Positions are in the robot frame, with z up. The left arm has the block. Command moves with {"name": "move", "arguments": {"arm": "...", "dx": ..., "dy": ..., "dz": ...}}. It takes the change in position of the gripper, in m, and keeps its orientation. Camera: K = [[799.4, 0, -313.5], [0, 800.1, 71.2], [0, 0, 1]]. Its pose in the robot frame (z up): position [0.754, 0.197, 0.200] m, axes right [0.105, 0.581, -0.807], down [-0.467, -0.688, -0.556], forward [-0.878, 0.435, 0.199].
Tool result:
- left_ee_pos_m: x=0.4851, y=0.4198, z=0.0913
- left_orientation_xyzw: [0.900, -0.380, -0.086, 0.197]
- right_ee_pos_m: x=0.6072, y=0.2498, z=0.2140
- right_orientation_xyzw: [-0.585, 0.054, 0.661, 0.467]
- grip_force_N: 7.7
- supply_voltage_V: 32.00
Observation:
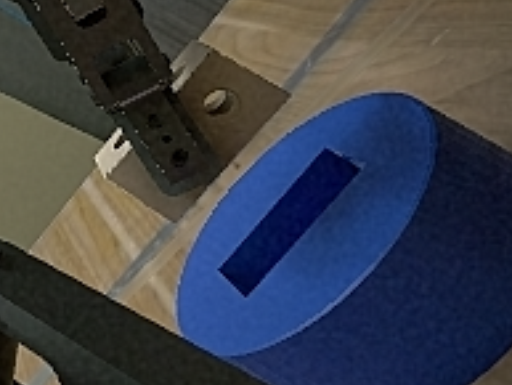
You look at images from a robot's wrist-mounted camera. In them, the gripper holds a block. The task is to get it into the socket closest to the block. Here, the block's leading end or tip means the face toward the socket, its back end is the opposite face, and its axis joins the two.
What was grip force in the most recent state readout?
7.7 N
